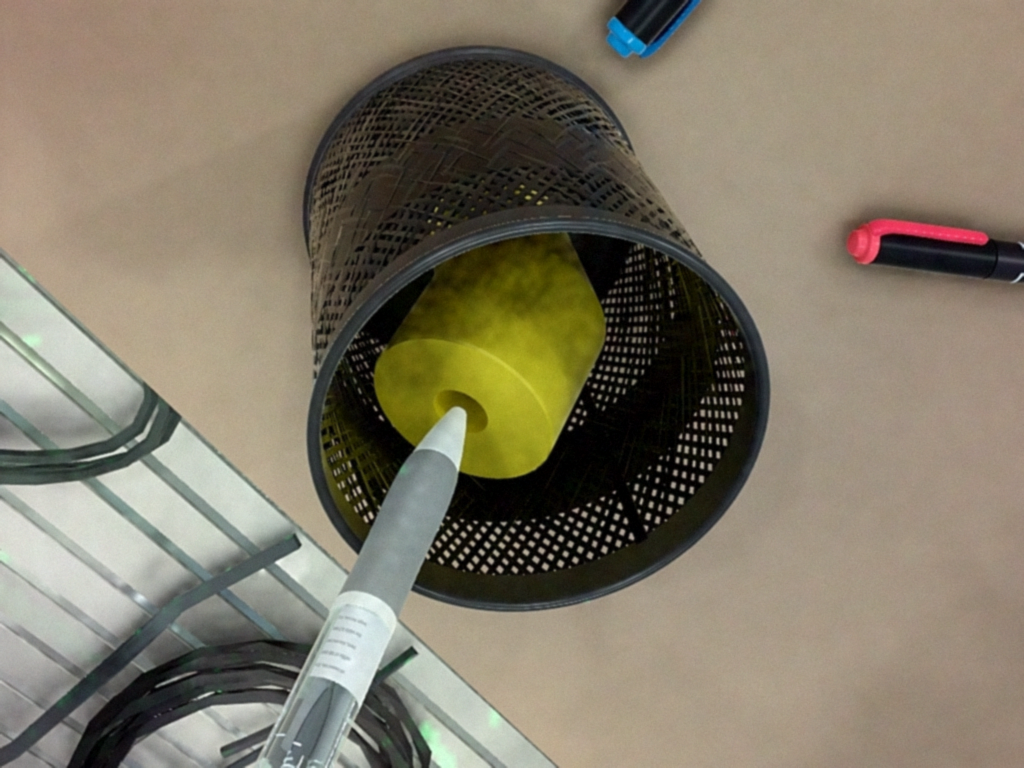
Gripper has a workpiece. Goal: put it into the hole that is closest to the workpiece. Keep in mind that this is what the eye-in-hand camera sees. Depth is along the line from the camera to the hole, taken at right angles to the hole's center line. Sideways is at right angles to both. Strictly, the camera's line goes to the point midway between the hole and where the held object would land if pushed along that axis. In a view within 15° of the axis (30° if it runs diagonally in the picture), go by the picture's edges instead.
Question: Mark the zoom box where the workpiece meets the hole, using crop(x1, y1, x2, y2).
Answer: crop(260, 240, 600, 580)
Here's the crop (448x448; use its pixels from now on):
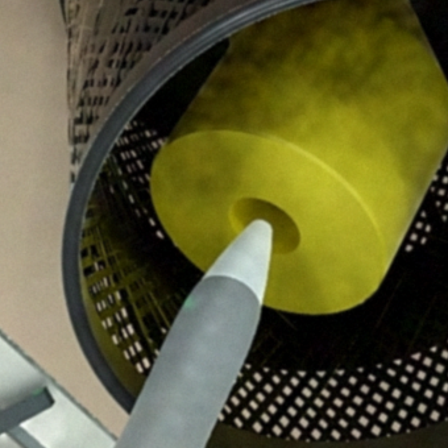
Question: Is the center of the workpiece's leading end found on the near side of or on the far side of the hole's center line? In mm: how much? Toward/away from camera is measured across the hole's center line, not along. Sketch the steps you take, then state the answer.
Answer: Leading end at (261, 227), hole at (264, 226)
Gap along the axis ≈ 7.4 mm
Pushed straight in, it lands at (281, 193)
Its miss has a component of 37.3 px to the near side
Scale that way ≈ 4.0 px/mm
Offset = 37.3 / 4.0 = 9.3 mm
So: near side, 9.3 mm
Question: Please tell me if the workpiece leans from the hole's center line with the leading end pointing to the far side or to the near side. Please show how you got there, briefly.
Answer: If it were straight, the workpiece would be seen about 53° from end-on
It's seen about 45° from end-on
Its tail end leans 53 - 45 = 8° to the near side, so its leading end points to the far side
So: far side
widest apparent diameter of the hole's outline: 78 px
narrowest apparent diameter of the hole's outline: 47 px
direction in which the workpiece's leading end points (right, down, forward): [0.27, -0.63, 0.73]
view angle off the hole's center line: 53°
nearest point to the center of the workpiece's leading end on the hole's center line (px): (244, 260)
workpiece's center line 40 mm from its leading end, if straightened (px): (137, 438)
